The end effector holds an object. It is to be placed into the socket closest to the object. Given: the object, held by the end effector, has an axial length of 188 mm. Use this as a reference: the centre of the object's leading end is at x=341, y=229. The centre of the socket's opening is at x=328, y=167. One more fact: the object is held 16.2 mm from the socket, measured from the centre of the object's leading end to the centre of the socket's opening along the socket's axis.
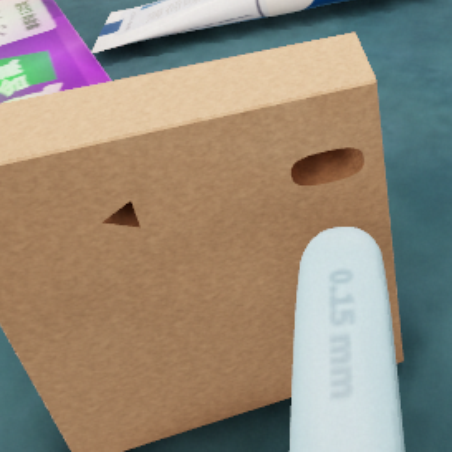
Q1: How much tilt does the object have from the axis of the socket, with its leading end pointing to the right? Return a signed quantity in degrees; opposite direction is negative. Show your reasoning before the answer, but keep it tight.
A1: Leading end at x=341, y=229
30 mm back along its center line: x=341, y=406
If it were straight, that would be at x=383, y=396
The difference has a component of 42.7 px to the left
At about 7.26 px/mm, that's 42.7 / 7.26 = 5.9 mm
Its tail end leans asin(5.9 / 30) = 11° that way, so its leading end points to the right
Answer: 11
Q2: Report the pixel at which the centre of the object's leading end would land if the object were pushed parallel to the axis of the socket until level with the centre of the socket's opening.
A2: x=326, y=169
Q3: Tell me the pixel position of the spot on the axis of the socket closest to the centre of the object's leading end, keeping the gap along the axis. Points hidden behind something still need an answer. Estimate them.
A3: x=343, y=226
